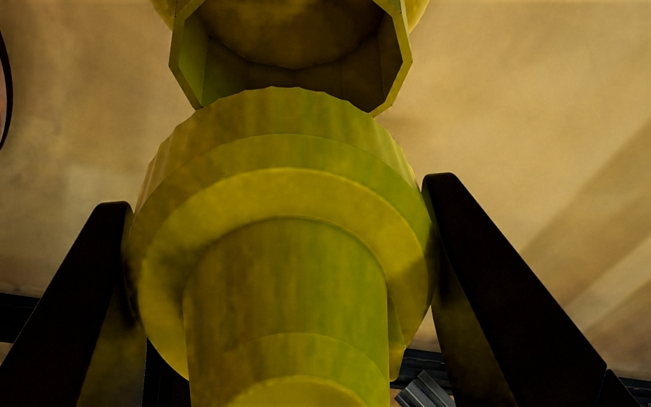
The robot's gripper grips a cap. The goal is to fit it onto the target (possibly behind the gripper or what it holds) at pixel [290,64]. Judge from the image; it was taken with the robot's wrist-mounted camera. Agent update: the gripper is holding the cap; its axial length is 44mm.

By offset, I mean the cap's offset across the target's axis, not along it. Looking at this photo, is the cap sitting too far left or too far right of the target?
It's sitting too far left.
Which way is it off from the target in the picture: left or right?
Left
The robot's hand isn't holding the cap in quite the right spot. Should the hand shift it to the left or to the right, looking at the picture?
It should shift it to the right.
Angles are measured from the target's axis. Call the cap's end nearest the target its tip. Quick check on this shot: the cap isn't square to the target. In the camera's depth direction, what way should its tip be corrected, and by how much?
Toward the camera, 24°
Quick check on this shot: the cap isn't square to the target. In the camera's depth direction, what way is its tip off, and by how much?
Away from the camera, 24°
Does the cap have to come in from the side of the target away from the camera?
Yes
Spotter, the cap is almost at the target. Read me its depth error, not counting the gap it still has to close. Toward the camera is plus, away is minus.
-15.4 mm
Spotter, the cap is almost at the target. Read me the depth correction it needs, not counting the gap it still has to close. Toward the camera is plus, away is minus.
+15.4 mm
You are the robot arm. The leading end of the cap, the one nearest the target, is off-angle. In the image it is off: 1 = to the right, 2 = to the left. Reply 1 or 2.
2
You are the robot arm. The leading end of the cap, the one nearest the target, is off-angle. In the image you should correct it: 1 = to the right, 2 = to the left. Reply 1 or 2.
1
